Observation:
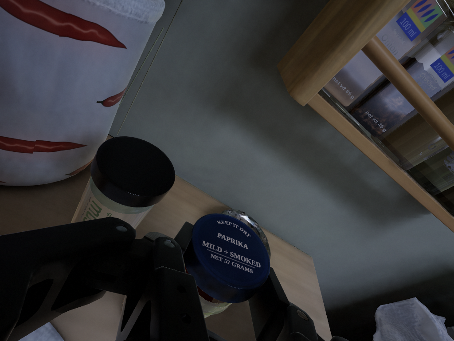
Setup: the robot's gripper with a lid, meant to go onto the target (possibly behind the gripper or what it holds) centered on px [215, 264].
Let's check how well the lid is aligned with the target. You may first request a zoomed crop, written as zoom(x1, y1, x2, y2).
zoom(150, 181, 310, 341)
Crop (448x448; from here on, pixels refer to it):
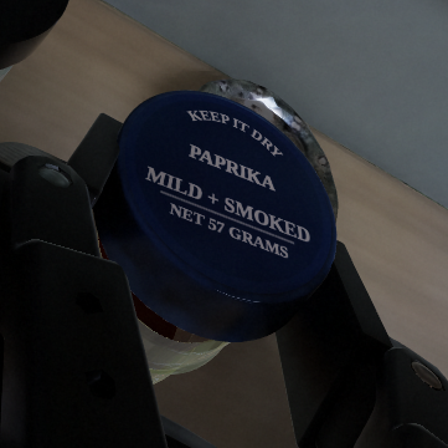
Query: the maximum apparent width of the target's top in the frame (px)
224 px
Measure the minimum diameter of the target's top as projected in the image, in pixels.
163 px
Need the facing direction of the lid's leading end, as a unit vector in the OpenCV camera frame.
[-0.44, 0.79, 0.43]
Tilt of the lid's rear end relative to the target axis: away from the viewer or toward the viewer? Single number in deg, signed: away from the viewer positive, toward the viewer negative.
0
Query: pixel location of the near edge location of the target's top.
[103, 286]
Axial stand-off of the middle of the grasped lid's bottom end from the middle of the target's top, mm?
7.7 mm
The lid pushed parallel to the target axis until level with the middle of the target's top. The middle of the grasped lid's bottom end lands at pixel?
[184, 230]
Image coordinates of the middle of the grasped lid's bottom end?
[205, 216]
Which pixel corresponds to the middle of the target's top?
[182, 233]
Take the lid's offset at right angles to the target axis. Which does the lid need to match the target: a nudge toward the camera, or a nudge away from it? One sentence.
It needs a nudge toward the camera.
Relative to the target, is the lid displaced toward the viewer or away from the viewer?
Away from the viewer
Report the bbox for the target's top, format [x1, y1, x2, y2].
[88, 136, 264, 355]
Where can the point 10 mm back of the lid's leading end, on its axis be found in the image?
[226, 187]
